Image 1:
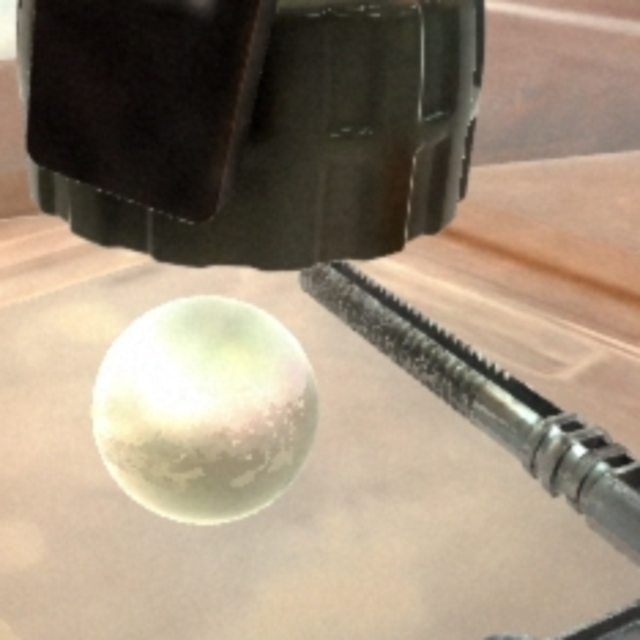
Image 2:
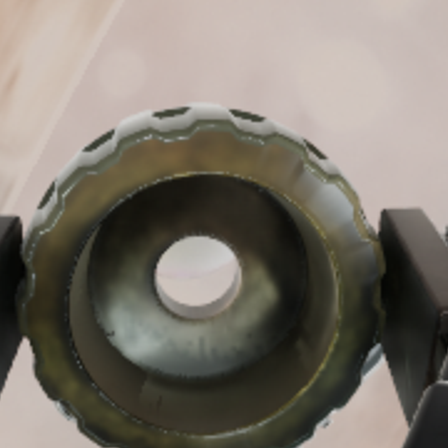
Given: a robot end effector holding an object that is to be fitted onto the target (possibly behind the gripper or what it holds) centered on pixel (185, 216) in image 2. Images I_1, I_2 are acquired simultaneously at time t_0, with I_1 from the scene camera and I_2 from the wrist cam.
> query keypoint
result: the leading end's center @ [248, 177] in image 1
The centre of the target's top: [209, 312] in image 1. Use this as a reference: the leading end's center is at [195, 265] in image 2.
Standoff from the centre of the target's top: 23 mm

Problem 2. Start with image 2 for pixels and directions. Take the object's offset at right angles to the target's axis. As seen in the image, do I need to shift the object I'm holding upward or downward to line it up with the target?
upward

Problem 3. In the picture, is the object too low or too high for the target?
It's too low in the picture.
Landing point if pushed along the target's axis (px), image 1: [242, 316]
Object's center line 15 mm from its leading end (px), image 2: [199, 285]
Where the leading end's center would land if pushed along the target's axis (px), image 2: [189, 239]
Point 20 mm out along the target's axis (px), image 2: [189, 236]
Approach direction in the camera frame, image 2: [0.02, -0.06, 1.00]
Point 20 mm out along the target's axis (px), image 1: [213, 192]
